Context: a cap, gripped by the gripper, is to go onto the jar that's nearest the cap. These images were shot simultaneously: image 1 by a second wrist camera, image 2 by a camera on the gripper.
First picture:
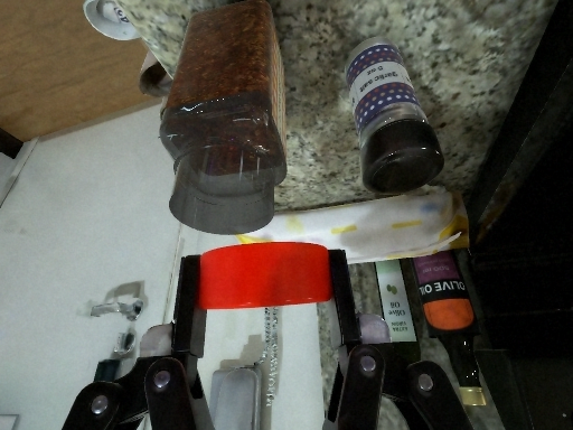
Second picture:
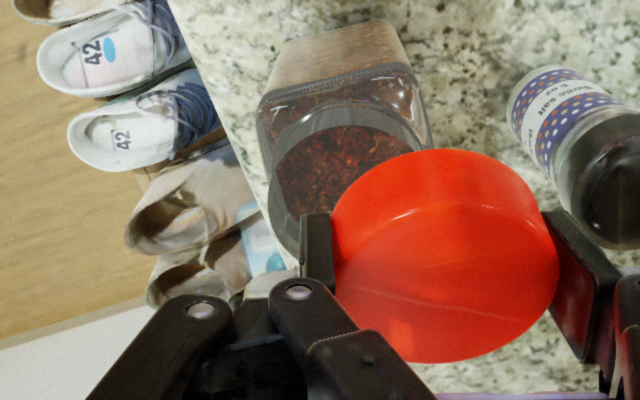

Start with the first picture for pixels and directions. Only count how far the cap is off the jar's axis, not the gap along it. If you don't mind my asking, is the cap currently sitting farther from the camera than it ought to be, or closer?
closer
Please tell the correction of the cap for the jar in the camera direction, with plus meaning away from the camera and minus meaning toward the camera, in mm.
+4.6 mm
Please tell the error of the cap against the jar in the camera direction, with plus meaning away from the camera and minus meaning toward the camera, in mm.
-4.6 mm
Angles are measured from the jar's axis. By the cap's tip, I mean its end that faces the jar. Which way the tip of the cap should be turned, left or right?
It should be turned to the right.
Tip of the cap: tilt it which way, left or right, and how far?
4° to the right
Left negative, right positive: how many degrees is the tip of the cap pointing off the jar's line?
-4°
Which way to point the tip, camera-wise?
Away from the camera.
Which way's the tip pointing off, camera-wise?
Toward the camera.
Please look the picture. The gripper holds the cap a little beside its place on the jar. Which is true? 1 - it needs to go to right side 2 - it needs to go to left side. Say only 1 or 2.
2
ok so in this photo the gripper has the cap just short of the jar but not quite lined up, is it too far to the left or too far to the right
too far to the right
